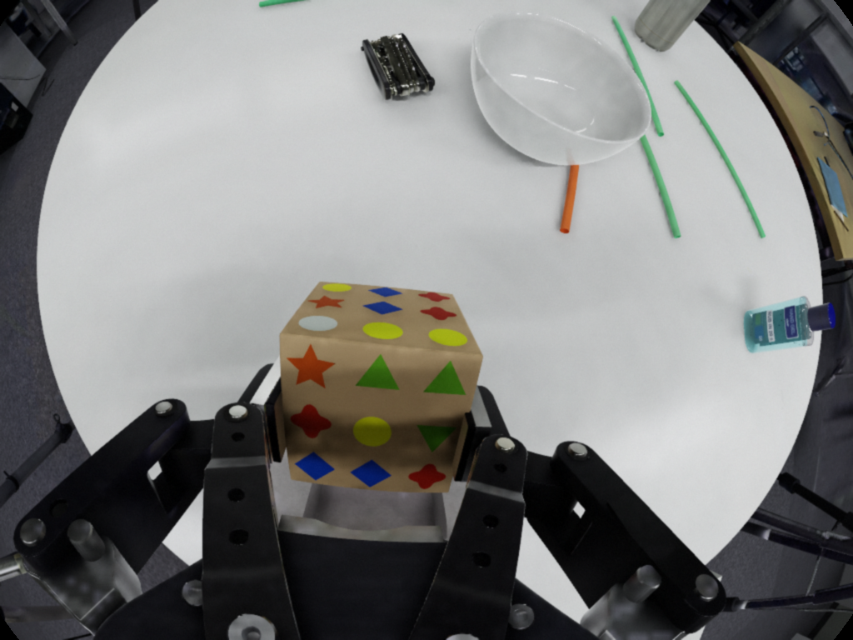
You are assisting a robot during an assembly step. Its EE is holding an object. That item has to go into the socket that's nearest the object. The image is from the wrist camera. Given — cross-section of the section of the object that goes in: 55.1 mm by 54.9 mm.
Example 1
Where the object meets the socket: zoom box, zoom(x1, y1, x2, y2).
zoom(180, 260, 520, 600)
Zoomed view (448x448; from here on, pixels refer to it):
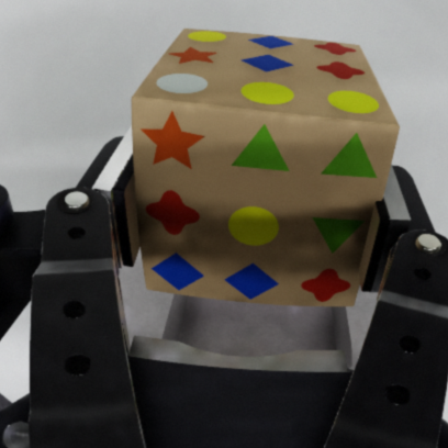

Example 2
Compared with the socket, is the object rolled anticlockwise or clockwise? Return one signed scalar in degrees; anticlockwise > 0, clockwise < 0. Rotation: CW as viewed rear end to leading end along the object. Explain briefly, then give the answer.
Across its leading end, its midline runs from (166, 230) to (346, 242)
Matched to the socket, that would run from (166, 229) to (346, 243)
So it's rolled about 1° anticlockwise
Final answer: +1

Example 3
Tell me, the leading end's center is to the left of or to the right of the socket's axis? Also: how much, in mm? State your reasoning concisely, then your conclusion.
Leading end at (256, 238), socket at (259, 300)
Gap along the axis ≈ 25.7 mm
Pushed straight in, it lands at (252, 300)
Its miss has a component of 7.0 px to the left
Scale that way ≈ 3.09 px/mm
Offset = 7.0 / 3.09 = 2.3 mm
Final answer: 2.3 mm left

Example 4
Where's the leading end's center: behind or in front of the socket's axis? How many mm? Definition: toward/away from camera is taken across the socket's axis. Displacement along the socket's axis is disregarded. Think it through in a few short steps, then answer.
Leading end at (256, 238), socket at (259, 300)
Gap along the axis ≈ 25.7 mm
Pushed straight in, it lands at (252, 300)
Its miss has a component of 0.7 px toward the viewer
Scale that way ≈ 2.04 px/mm
Offset = 0.7 / 2.04 = 0.3 mm
Final answer: 0.3 mm in front

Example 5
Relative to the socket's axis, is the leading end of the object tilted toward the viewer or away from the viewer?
away

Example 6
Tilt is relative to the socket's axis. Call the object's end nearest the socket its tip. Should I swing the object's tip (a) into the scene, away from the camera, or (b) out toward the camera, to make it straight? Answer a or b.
b
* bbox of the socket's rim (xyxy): [157, 243, 355, 369]
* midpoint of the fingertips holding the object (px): (262, 151)
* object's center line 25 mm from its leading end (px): (259, 167)
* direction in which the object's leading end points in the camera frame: [-0.11, 0.93, 0.35]
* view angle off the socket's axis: 47 degrees
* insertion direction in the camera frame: [-0.12, 0.96, 0.27]
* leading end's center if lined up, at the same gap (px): (263, 238)
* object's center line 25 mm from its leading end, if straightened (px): (261, 163)
